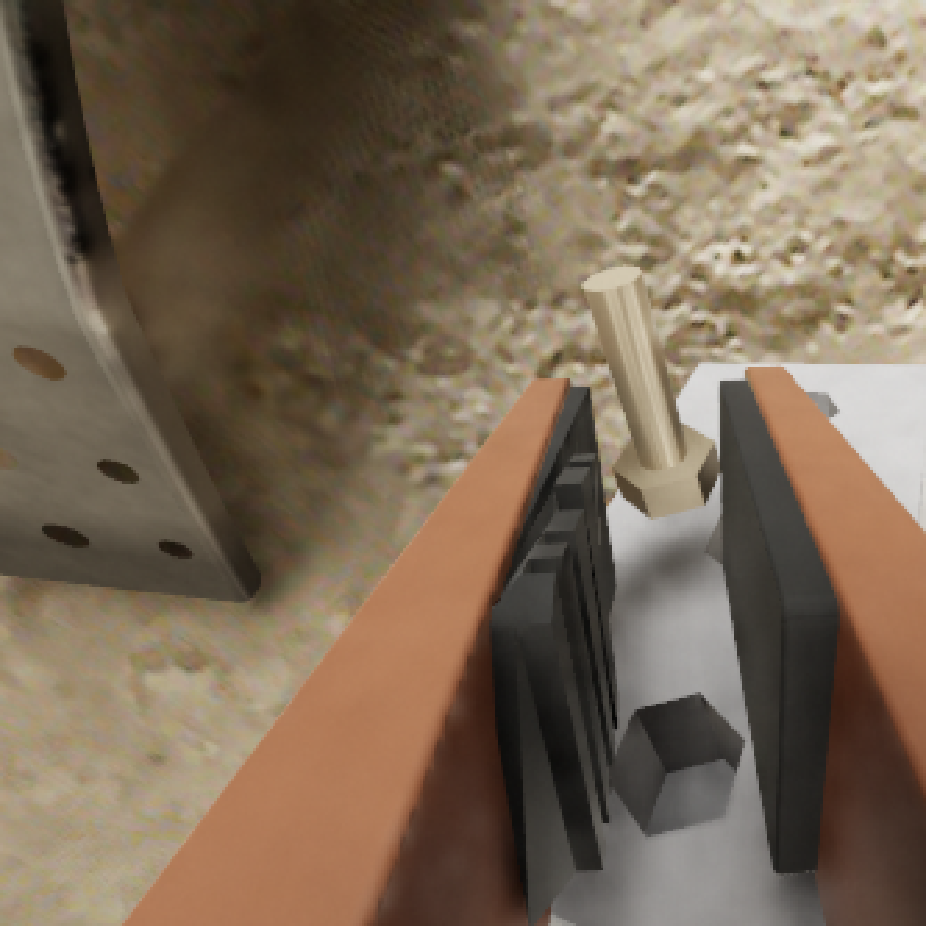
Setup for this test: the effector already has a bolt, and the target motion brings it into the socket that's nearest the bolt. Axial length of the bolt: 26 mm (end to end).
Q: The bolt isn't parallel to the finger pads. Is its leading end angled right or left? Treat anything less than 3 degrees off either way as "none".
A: right
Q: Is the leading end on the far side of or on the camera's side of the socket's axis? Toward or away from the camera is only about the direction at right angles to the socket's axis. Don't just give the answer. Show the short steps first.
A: Leading end at (671, 483), socket at (756, 538)
Gap along the axis ≈ 15.9 mm
Pushed straight in, it lands at (698, 570)
Its miss has a component of 17.0 px towards the camera
Scale that way ≈ 5.49 px/mm
Offset = 17.0 / 5.49 = 3.1 mm
=> camera's side
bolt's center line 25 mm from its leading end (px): (614, 288)
